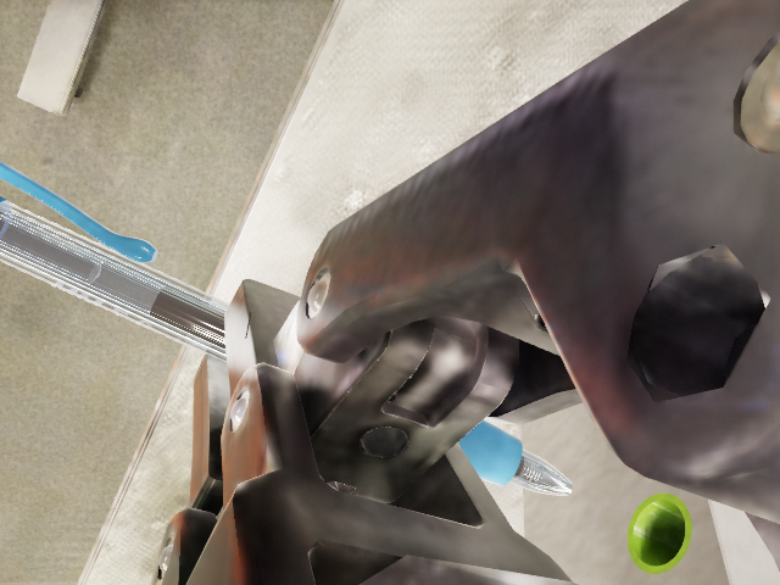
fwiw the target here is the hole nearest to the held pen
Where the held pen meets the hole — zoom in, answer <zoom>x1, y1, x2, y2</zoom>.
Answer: <zoom>420, 285, 720, 585</zoom>
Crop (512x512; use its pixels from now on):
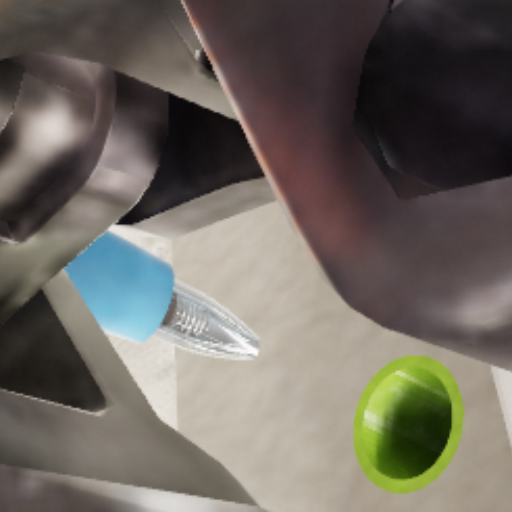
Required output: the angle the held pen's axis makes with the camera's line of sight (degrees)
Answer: 61°
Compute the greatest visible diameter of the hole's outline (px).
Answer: 114 px
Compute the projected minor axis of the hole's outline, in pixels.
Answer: 88 px
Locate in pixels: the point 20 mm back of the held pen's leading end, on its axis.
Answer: (99, 277)
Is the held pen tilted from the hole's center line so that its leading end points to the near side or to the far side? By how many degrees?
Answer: near side, 9°
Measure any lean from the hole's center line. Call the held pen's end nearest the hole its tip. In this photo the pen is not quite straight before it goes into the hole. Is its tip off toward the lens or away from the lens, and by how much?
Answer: Toward the lens, 9°
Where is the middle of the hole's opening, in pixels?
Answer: (405, 422)
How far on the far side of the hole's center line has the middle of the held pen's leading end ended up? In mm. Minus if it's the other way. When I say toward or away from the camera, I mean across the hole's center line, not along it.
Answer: 1.7
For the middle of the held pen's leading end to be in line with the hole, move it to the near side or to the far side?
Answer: near side
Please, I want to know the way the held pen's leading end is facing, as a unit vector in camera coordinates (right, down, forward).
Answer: [0.89, 0.43, 0.15]
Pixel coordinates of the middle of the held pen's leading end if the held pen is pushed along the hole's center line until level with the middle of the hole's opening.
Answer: (395, 417)
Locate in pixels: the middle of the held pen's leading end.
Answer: (253, 348)
